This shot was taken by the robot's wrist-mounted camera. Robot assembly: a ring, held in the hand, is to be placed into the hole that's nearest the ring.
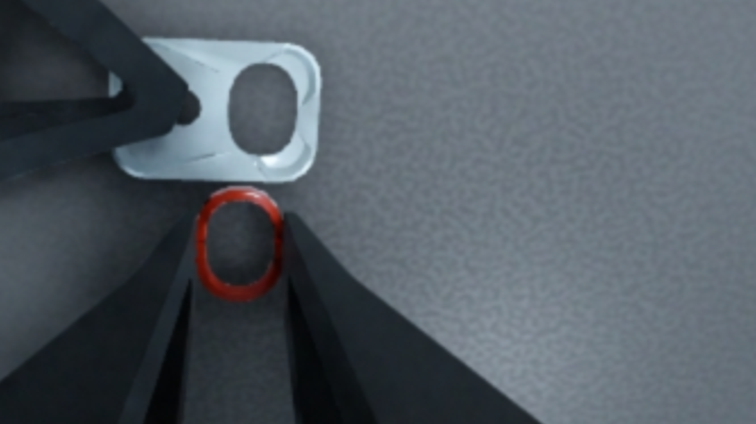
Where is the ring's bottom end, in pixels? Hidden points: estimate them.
[239, 240]
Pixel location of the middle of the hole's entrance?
[215, 111]
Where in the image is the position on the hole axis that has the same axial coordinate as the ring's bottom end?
[213, 117]
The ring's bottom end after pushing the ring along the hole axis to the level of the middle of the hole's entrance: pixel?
[238, 226]
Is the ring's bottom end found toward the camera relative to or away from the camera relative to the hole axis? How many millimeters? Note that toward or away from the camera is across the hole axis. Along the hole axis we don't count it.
away, 30.8 mm
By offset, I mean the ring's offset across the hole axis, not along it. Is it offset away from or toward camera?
Away
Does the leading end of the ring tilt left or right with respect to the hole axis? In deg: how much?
right, 0.4°
